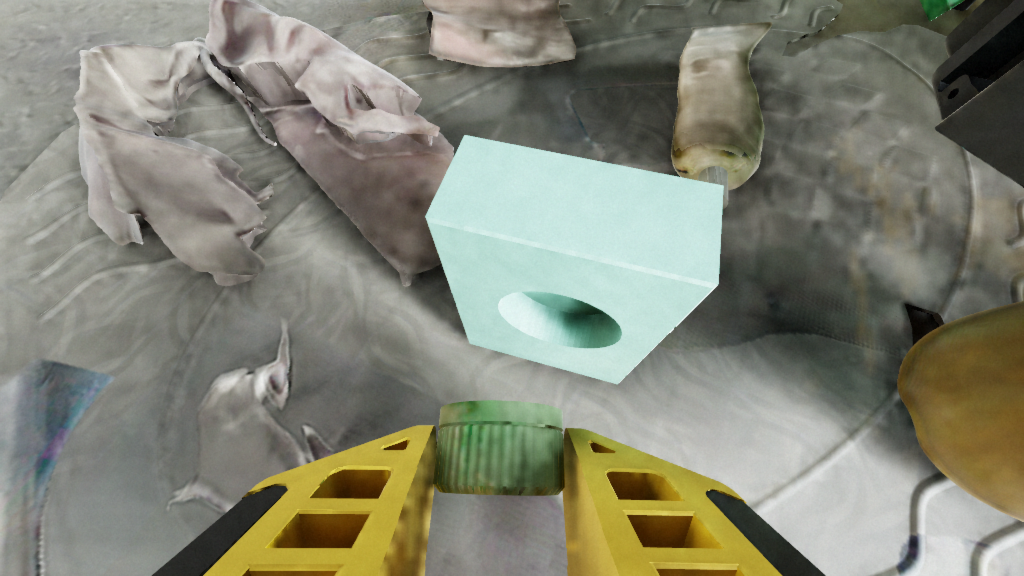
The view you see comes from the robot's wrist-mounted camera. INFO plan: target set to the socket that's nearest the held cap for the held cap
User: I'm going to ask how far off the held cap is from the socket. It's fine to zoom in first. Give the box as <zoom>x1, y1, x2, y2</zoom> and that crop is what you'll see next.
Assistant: <zoom>400, 230, 680, 510</zoom>
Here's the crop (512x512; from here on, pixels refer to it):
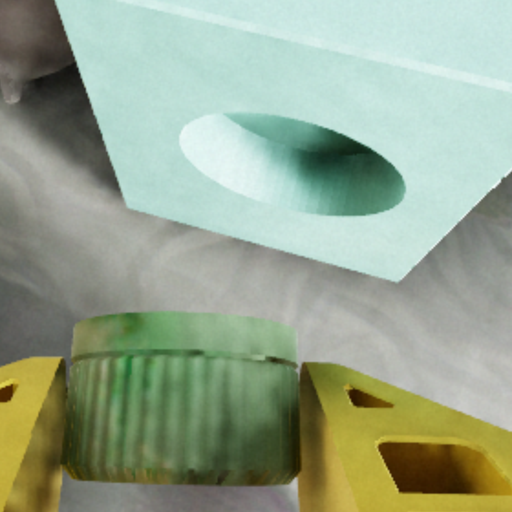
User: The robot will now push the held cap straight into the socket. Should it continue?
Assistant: No. Swing the held cap's tail end 15 deg left, pivoting on its leading end. Move the held cap 0.007 m right and 0.008 m closer to the camera. Then guide it straight in.
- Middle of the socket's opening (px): [288, 170]
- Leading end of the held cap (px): [185, 332]
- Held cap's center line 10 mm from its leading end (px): [183, 416]
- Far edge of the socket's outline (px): [275, 206]
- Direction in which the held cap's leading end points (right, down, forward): [0.02, -0.89, 0.45]
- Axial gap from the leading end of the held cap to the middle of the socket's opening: 0.023 m
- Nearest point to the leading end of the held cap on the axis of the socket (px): [245, 340]
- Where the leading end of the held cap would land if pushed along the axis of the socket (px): [231, 175]
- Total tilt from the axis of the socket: 15 deg
